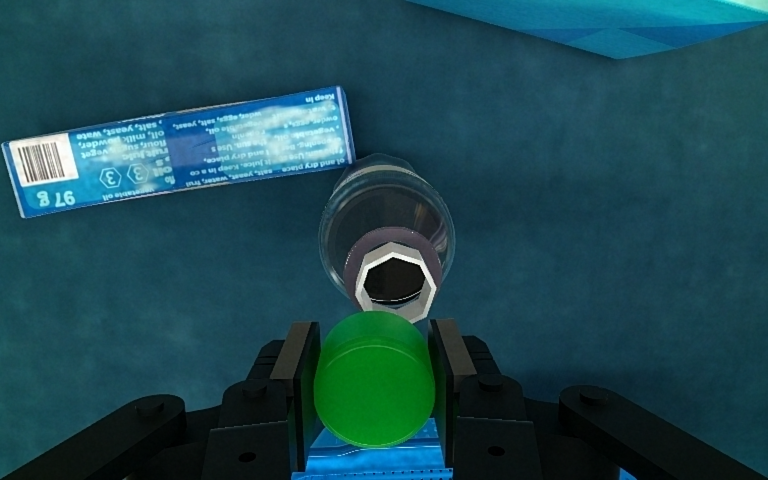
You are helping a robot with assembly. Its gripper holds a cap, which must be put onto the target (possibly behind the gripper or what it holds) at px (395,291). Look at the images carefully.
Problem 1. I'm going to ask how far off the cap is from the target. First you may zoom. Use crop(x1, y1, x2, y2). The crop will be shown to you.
crop(190, 170, 480, 460)
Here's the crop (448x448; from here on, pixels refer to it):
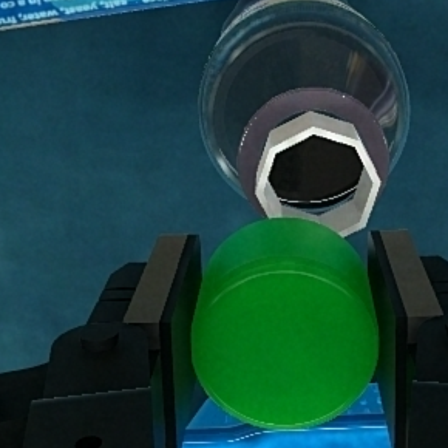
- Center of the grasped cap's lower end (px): [285, 297]
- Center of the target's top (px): [318, 188]
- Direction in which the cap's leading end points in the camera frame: [-0.01, -0.24, 0.97]
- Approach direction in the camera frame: [-0.03, -0.20, 0.98]
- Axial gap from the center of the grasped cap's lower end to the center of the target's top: 22.1 mm
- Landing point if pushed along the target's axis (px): [284, 253]
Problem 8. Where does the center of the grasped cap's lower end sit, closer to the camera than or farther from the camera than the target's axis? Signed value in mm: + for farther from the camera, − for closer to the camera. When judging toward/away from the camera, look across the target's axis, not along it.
13.0
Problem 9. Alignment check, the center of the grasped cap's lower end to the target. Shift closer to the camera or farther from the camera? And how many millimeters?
Closer, 13.0 mm
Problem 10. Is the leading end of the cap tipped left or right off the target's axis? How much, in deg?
Right, 1°
